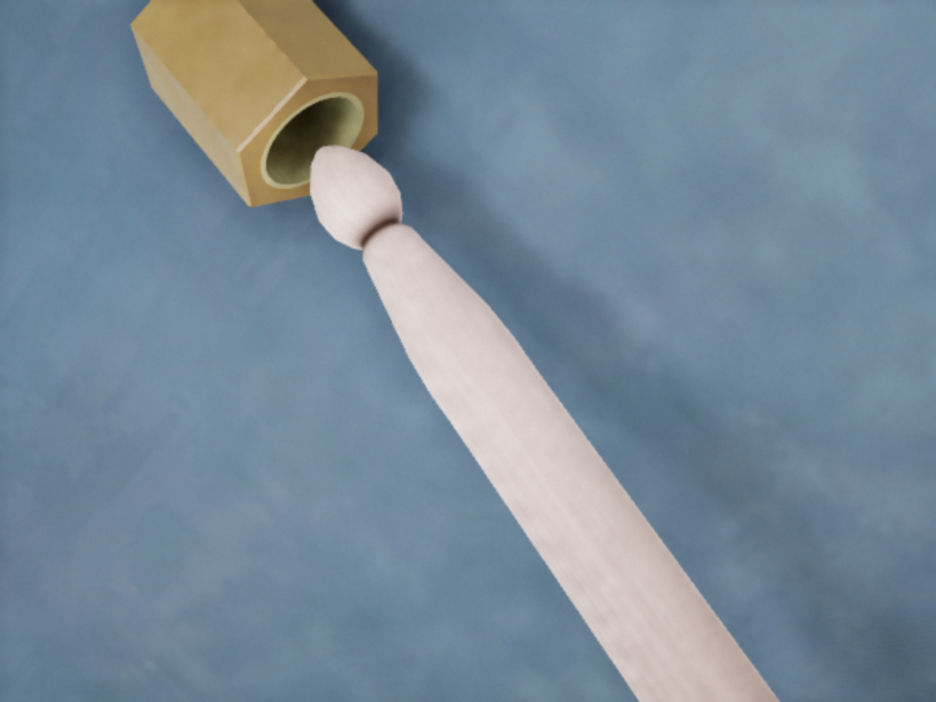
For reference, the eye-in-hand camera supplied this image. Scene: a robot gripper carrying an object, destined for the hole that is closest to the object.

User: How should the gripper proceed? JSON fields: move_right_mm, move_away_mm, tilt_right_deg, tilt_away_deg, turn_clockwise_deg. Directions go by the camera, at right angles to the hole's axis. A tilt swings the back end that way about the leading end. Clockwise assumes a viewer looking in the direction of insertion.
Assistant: {"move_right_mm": -0.1, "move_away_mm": -1.6, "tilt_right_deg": 5, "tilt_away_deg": 4, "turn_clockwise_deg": 0}
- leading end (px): (321, 150)
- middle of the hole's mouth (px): (313, 142)
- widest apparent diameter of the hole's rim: 112 px
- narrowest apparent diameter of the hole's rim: 60 px
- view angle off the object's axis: 56 degrees
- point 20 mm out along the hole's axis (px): (387, 226)
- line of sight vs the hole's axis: 59 degrees
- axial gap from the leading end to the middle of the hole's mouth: 1 mm
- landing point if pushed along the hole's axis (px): (317, 145)
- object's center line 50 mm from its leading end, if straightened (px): (515, 373)
